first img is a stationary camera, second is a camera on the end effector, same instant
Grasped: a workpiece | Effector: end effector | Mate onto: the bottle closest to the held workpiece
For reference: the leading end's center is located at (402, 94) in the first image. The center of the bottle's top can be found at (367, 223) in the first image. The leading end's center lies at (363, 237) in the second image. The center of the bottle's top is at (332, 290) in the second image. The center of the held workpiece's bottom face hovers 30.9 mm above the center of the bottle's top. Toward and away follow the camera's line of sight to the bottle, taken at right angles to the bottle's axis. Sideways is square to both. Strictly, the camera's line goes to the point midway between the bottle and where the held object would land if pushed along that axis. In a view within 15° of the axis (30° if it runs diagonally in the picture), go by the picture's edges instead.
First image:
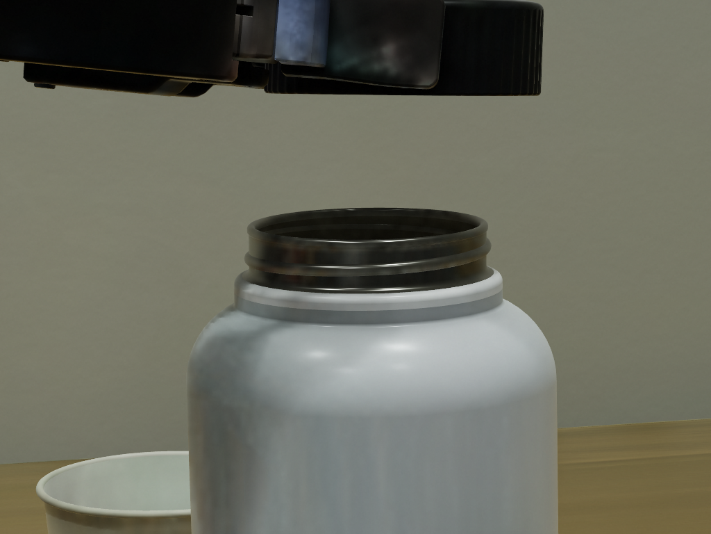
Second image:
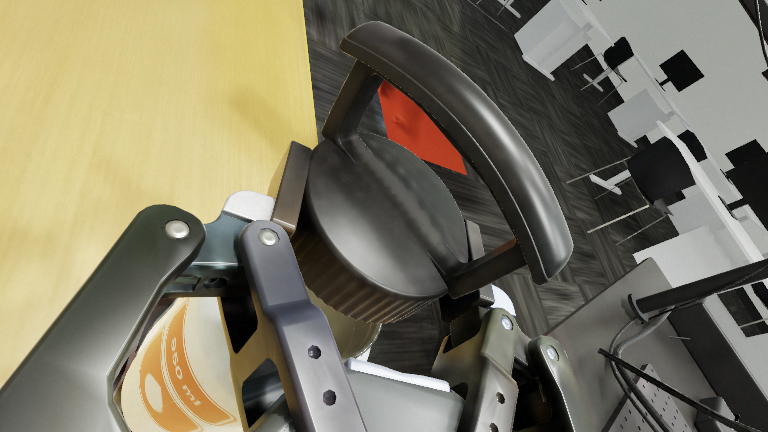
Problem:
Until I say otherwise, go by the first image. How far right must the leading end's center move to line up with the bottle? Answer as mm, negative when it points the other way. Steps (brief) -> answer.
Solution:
Leading end at (402, 94), bottle at (367, 223)
Gap along the axis ≈ 30.9 mm
Pushed straight on, it lands at (403, 219)
Its miss has a component of 36.1 px right
Scale that way ≈ 4.05 px/mm
Offset = 36.1 / 4.05 = 8.9 mm
So: -8.9

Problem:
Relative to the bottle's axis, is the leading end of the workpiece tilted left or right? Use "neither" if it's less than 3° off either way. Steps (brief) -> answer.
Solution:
Leading end at (402, 94)
10 mm back along its center line: (402, 54)
If it were straight, that would be at (402, 54)
The difference has a component of 0.9 px right
At about 4.07 px/mm, that's 0.9 / 4.07 = 0.2 mm
Its tail end leans asin(0.2 / 10) = 1° that way, so its leading end points left
So: neither

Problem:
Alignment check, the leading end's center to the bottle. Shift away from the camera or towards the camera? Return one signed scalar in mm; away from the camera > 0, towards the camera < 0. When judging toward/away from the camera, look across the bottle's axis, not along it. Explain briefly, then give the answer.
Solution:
The first image: leading end at (402, 94), bottle at (367, 223)
The second image: leading end at (363, 237), bottle at (332, 290)
Let g be the gap along the axis, d the offset away from the first image's camera, and s the offset to the right in the first image
s ≈ 8.9 mm
In the first image it looks 31.4 mm out along the axis: 0.99 g + 0.14 d = 31.4
In the second image it looks -10.4 mm across the axis (down is positive): -0.71 d - 0.71 s = -10.4
Solving: g = 30.9 mm, d = 5.7 mm
So: -5.7

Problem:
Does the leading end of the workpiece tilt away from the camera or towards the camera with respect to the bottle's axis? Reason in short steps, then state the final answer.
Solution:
If it were straight, the workpiece would be seen about 85° from end-on
It's seen about 90° from end-on
Its tail end leans 90 - 85 = 5° away from the camera, so its leading end points towards the camera
So: towards
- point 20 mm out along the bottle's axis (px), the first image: (366, 142)
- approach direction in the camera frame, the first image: [0.01, 0.99, 0.16]
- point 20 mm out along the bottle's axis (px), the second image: (358, 273)
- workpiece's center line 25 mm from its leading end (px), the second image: (400, 202)
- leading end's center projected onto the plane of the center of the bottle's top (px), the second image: (322, 267)
